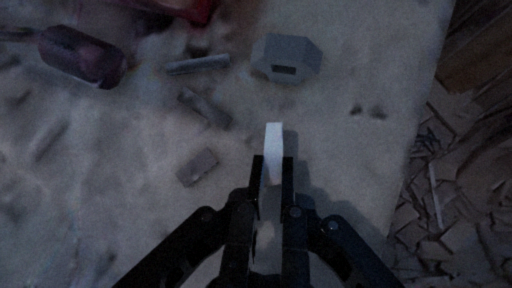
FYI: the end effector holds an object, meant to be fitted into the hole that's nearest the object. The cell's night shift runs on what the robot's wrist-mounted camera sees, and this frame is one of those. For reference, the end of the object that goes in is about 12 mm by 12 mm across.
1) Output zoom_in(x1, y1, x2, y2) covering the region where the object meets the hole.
zoom_in(180, 40, 360, 220)
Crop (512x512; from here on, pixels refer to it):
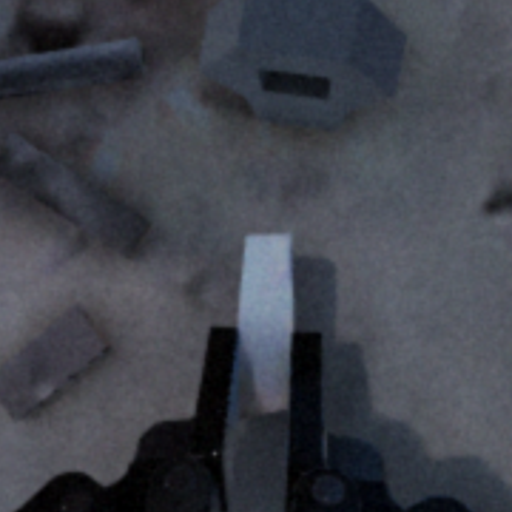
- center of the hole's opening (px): (294,84)
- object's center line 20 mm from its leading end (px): (266,315)
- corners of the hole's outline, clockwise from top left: (256,68), (331,78), (329,99), (262,90)
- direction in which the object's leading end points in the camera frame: [0.03, -0.99, -0.12]
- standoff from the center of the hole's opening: 35.9 mm
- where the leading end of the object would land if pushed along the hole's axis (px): (296,82)

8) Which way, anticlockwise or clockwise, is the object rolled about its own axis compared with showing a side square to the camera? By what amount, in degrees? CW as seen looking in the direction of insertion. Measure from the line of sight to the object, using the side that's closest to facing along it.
1.2 degrees anticlockwise

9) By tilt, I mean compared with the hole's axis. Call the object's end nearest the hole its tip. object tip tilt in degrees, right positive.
-8.1

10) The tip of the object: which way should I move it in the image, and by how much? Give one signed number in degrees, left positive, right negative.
-8.1°

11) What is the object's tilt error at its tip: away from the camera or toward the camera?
The tip is off by 6.0° toward the camera.

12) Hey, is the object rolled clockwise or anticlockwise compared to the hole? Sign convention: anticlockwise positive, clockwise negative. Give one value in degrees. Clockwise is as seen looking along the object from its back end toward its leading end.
-3.2

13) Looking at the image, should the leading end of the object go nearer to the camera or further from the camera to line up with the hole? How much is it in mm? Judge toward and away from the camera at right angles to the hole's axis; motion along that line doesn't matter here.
Can't tell exactly from this view: probably between 0.0 mm and 10.0 mm further. I'd look again from closer, or from another side.

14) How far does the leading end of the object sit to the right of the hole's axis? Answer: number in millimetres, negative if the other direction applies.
0.3
